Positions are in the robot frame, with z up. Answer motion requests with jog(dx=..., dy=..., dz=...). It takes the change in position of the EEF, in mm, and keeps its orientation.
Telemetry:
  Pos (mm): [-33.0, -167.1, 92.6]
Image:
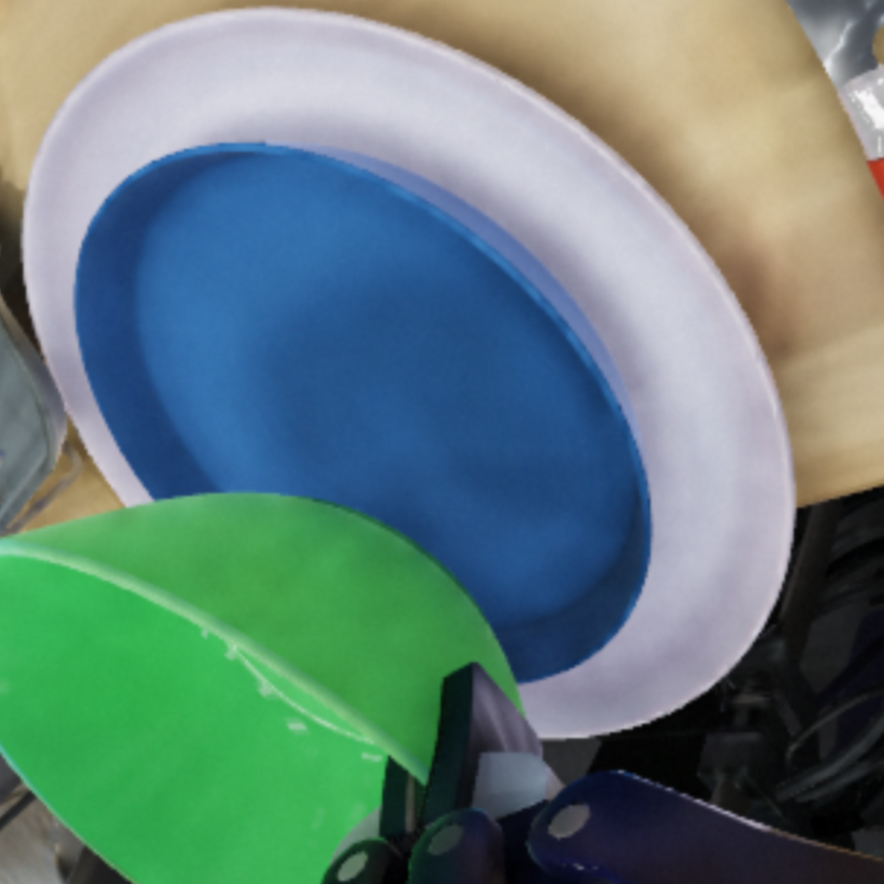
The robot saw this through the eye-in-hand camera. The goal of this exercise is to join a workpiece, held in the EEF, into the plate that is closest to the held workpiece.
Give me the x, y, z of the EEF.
[-33.0, -167.1, 92.6]
